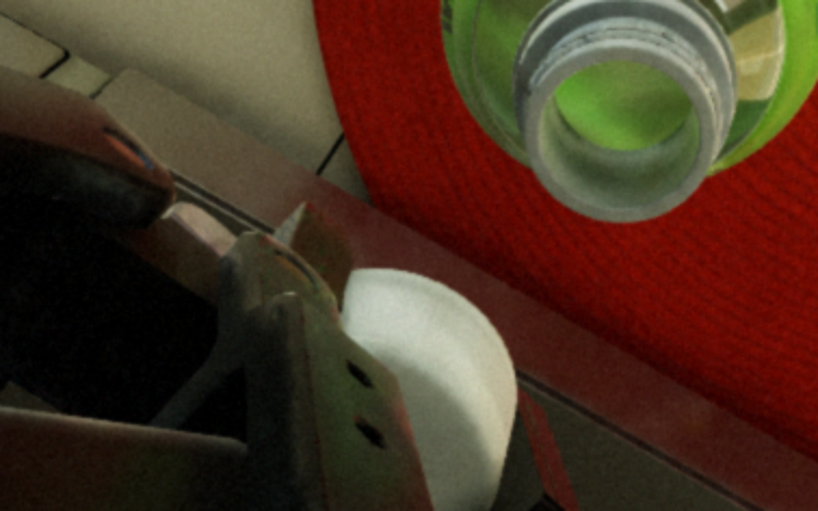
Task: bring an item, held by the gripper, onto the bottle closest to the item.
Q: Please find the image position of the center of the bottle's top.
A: (618, 137)
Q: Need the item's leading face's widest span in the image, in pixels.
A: 257 px
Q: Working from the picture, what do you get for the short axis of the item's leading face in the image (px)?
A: 216 px
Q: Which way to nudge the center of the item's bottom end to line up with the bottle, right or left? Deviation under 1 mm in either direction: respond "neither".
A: Right
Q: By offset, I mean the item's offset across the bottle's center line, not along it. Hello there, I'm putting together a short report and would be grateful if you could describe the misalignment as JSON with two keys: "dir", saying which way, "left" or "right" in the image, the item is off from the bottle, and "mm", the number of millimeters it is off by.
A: {"dir": "left", "mm": 19.6}
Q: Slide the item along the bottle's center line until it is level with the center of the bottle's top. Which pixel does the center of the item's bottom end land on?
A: (442, 239)
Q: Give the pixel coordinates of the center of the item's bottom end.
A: (389, 379)
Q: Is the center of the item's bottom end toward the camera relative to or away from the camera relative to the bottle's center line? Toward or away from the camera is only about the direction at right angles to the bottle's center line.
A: Away
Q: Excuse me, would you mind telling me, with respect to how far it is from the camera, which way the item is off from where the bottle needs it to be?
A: Too far from the camera
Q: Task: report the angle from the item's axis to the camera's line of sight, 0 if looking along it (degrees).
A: 33.0 deg
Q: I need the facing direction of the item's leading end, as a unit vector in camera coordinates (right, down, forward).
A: [0.17, -0.42, 0.89]
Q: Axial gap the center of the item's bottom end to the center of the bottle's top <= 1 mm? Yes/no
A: No
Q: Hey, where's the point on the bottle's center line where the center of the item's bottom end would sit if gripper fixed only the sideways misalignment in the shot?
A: (601, 265)
